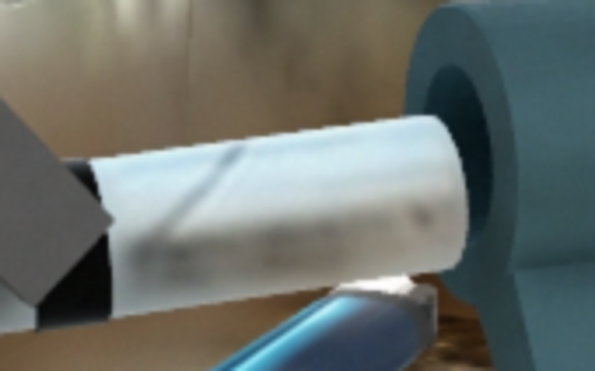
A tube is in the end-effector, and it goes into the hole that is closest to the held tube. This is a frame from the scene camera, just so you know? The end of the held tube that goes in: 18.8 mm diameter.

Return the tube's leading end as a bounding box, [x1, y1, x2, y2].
[412, 114, 469, 269]

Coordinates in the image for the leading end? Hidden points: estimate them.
(439, 192)

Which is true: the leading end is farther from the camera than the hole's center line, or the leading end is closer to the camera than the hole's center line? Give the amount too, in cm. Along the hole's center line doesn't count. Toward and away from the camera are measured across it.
Farther, 0.43 cm

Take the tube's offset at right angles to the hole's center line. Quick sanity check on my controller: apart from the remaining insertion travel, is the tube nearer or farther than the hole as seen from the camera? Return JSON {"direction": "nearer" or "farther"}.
{"direction": "farther"}

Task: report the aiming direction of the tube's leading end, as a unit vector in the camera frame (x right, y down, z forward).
[0.99, -0.14, 0.09]

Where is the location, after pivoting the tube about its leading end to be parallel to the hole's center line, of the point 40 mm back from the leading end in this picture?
(114, 228)

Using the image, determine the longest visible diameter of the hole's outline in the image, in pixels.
185 px

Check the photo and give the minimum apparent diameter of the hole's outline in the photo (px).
68 px

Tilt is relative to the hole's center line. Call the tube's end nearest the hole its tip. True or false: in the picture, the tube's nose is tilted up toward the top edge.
True

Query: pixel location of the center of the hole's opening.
(455, 156)

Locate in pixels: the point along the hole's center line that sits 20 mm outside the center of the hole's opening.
(291, 174)

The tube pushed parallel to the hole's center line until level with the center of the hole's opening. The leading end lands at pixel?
(446, 191)

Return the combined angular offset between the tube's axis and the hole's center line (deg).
1.9°
